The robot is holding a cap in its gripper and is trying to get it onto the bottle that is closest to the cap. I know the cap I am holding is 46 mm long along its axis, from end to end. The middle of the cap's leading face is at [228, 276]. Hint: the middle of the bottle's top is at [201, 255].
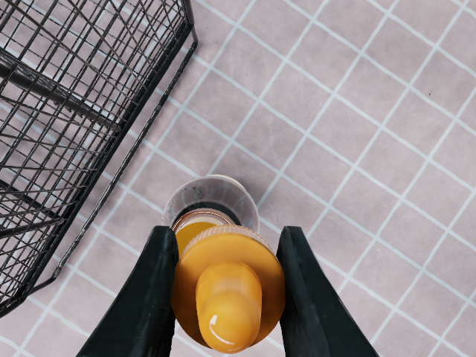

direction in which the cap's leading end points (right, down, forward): [-0.03, 0.07, 1.00]
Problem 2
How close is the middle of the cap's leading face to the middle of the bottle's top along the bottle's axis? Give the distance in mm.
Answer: Hard to tell when looking along the axis: about 23 to 37 mm. A look from the side would help.
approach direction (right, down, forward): [-0.02, -0.03, 1.00]
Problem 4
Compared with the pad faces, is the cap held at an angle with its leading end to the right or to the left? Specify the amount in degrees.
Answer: right, 0.7 deg
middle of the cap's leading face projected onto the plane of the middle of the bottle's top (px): [228, 255]
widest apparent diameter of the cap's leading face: 105 px
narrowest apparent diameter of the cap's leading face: 102 px
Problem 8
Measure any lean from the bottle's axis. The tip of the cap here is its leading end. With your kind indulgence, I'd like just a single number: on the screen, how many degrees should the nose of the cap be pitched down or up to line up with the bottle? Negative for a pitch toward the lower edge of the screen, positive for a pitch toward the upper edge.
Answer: +5.4°
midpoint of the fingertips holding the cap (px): [228, 245]
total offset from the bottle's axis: 10 mm
